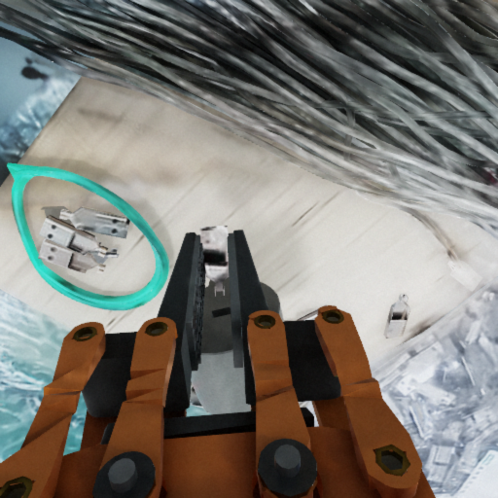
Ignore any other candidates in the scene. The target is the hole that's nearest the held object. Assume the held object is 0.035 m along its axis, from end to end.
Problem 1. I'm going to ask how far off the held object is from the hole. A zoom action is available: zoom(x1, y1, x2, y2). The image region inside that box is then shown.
zoom(150, 210, 280, 340)
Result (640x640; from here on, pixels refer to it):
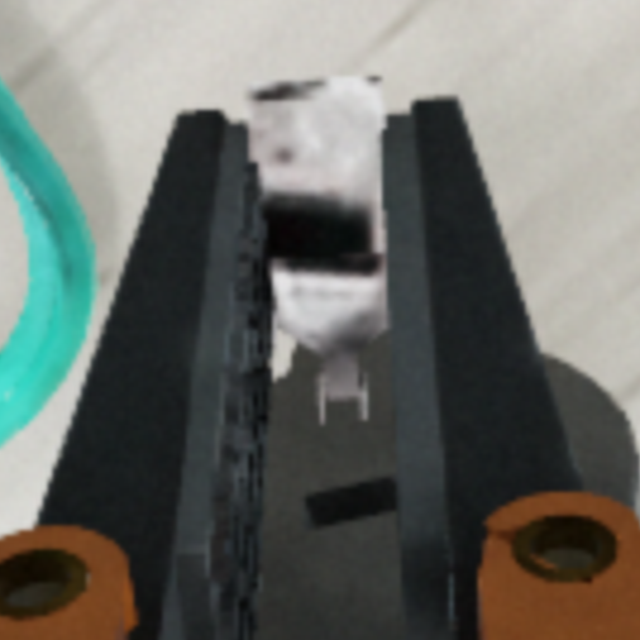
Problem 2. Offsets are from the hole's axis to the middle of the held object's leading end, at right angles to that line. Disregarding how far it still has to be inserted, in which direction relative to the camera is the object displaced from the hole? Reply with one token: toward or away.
away
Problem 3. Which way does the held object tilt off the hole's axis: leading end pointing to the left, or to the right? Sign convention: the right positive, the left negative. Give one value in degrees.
-10
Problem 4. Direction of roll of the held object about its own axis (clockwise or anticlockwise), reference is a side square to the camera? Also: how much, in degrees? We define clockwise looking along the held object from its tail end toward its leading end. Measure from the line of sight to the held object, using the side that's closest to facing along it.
Clockwise, 3 degrees
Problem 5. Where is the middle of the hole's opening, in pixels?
(366, 499)
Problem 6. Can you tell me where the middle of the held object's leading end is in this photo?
(343, 409)
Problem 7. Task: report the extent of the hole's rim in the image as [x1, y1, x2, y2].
[301, 467, 432, 531]
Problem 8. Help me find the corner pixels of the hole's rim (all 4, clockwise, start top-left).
(302, 495), (429, 467), (432, 502), (301, 531)
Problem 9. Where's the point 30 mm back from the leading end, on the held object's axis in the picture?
(318, 139)
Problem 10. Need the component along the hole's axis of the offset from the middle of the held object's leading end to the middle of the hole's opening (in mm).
9.8 mm
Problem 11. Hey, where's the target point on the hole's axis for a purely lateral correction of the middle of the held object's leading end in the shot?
(341, 422)
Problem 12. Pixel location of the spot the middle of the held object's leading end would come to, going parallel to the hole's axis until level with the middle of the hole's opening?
(368, 485)
